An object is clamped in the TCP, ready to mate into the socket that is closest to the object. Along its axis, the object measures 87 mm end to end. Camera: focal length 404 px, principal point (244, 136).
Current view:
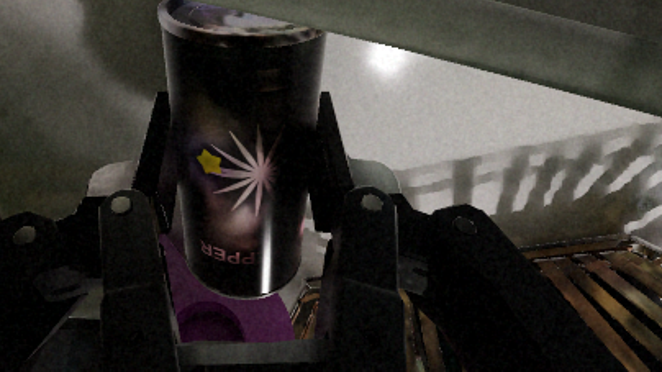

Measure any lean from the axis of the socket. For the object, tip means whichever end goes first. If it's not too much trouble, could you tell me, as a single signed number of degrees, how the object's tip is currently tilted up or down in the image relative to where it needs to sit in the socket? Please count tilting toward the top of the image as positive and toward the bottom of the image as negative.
-18°
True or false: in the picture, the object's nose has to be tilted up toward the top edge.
True
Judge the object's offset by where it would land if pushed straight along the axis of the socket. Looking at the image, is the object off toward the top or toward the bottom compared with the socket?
It's off toward the top of the image.
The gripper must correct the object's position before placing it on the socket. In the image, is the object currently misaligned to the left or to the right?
To the right
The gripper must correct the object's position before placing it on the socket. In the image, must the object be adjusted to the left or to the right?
To the left
